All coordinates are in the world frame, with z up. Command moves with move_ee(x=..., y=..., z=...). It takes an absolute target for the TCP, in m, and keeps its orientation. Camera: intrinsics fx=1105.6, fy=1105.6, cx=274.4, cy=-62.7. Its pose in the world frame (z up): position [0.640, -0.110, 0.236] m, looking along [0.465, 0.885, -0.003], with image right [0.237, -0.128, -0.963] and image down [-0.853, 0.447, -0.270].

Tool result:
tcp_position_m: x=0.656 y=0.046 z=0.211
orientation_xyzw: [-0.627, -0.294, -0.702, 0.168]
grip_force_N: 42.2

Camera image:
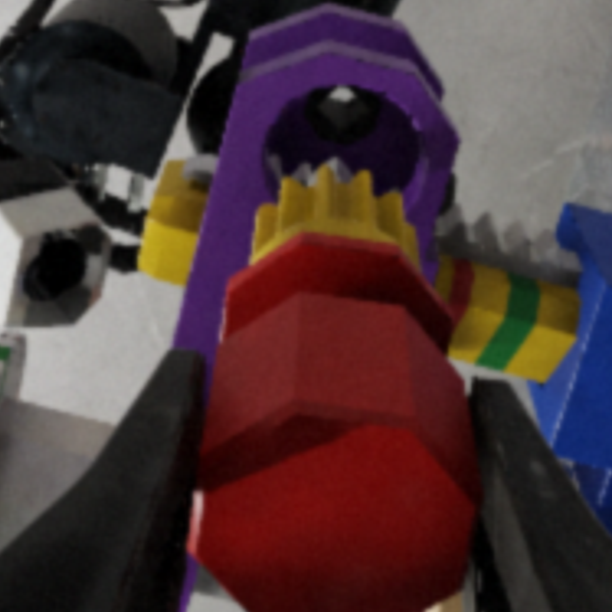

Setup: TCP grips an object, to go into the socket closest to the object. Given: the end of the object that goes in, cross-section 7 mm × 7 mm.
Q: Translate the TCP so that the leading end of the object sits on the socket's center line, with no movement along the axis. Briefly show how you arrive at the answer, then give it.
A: Now at x=0.656 y=0.046 z=0.211
Move by x=0.004 y=-0.003 z=-0.001
x: 0.656 + 0.004 = 0.660
y: 0.046 - 0.003 = 0.043
z: 0.211 - 0.001 = 0.210
Final answer: move_ee(x=0.660, y=0.043, z=0.210)
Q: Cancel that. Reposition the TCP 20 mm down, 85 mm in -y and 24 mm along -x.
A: move_ee(x=0.632, y=-0.039, z=0.191)
